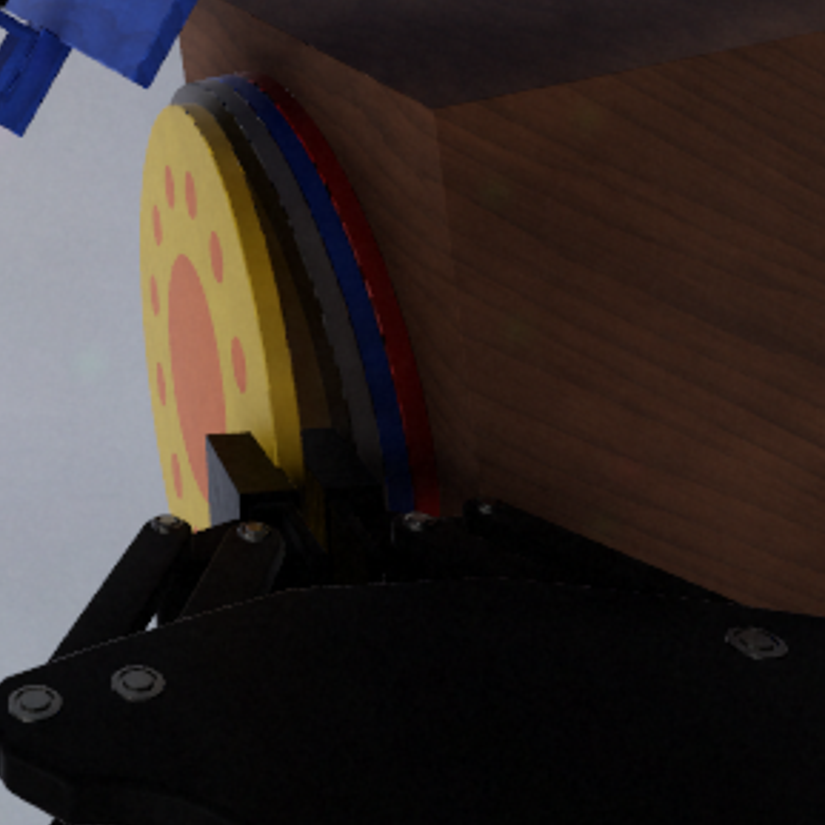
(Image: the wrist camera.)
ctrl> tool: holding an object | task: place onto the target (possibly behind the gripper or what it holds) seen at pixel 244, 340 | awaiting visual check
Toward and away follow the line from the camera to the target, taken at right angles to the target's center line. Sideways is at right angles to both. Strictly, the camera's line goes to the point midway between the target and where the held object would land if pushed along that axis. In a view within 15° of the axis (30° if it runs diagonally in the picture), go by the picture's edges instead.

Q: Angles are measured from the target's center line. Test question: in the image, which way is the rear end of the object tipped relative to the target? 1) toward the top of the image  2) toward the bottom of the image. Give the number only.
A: 1
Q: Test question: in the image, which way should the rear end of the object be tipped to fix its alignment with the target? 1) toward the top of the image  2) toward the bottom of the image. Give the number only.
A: 2
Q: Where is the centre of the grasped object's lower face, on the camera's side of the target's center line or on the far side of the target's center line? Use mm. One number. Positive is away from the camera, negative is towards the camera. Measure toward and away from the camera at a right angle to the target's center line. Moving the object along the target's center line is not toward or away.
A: -5.0
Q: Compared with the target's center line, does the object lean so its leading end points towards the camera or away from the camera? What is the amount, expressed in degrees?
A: 0°
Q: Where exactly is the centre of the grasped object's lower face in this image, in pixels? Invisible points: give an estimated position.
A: (217, 374)
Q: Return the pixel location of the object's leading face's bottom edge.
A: (262, 689)
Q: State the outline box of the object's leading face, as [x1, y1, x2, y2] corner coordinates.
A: [158, 103, 308, 692]
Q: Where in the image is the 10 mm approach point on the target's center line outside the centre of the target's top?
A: (191, 352)
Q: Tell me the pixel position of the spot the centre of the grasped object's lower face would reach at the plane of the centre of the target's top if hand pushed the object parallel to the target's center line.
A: (259, 364)
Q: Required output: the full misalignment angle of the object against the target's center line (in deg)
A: 8°
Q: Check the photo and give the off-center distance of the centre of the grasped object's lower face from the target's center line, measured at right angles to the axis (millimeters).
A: 6.6 mm
